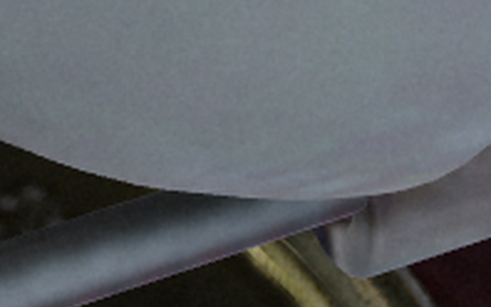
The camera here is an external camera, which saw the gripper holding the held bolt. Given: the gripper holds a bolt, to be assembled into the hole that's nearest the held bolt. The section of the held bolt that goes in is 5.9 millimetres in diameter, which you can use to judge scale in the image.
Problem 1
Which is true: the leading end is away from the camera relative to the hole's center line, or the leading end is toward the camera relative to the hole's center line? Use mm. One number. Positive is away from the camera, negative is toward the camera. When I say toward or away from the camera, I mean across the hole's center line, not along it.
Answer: -10.6

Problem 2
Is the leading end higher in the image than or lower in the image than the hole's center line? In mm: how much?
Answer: 0.7 mm higher
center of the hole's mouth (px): (329, 188)
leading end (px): (354, 170)
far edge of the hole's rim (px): (314, 193)
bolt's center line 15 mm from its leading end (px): (172, 230)
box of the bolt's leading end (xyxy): [334, 131, 374, 209]
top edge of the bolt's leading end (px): (341, 132)
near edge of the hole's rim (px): (344, 183)
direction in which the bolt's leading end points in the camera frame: [0.88, -0.31, 0.36]
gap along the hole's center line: 1.9 mm
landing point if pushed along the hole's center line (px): (377, 163)
